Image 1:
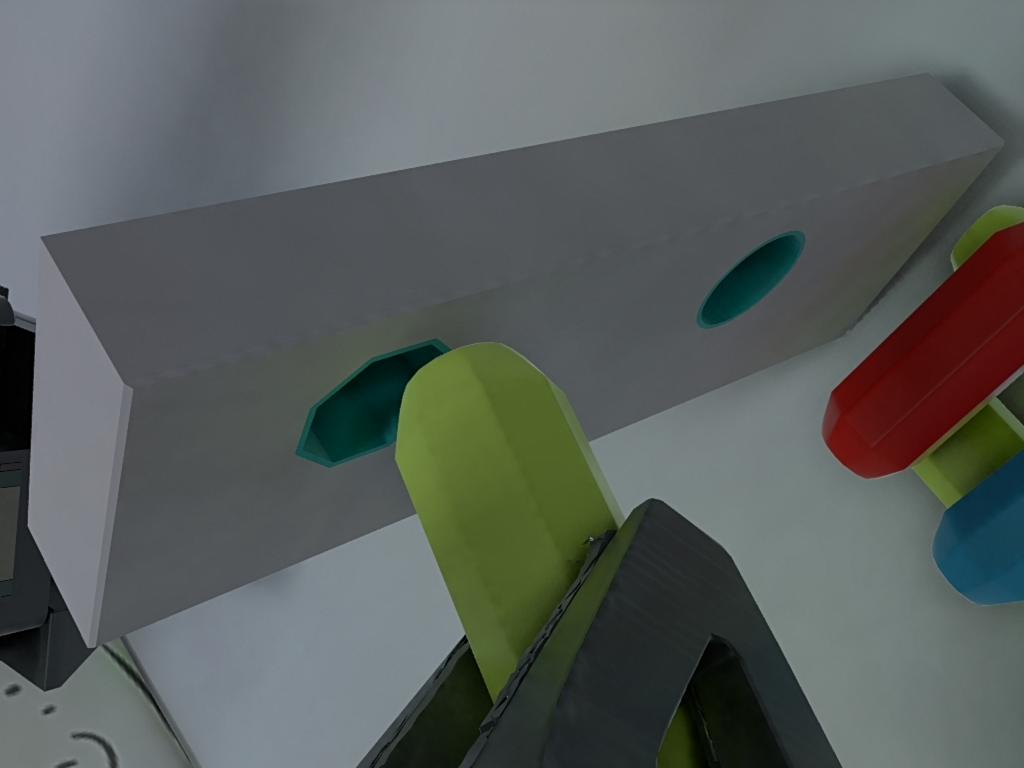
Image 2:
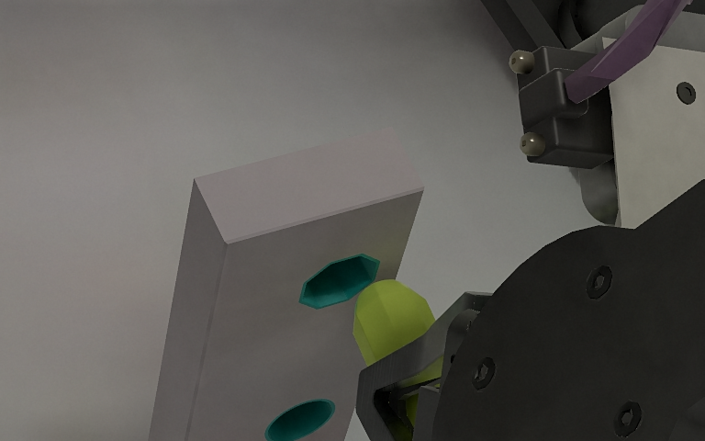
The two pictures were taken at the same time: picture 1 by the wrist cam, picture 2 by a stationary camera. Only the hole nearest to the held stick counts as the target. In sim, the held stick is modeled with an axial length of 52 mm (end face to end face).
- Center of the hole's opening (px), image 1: [380, 405]
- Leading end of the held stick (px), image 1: [458, 373]
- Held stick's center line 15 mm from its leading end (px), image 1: [510, 491]
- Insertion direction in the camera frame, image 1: [-0.56, -0.74, 0.38]
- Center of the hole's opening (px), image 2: [339, 281]
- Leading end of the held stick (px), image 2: [380, 296]
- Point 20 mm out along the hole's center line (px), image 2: [372, 346]
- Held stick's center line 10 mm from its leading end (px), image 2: [393, 325]
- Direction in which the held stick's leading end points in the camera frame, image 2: [-0.32, -0.70, 0.64]
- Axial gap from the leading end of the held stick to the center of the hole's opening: 4.9 mm
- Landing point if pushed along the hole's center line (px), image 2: [372, 281]
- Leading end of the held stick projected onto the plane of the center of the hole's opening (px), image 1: [434, 341]
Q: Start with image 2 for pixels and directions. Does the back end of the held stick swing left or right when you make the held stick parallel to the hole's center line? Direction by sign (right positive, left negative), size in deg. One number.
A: 2
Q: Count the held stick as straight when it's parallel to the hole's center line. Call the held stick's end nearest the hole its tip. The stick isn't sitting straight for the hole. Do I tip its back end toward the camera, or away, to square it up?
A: Away
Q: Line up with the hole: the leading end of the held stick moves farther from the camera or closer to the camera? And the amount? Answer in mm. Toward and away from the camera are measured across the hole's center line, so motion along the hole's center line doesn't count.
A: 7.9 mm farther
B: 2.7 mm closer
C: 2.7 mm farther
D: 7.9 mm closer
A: D
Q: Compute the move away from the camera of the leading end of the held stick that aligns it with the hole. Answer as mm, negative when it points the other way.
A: -7.9
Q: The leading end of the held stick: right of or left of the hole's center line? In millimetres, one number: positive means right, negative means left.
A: 7.4
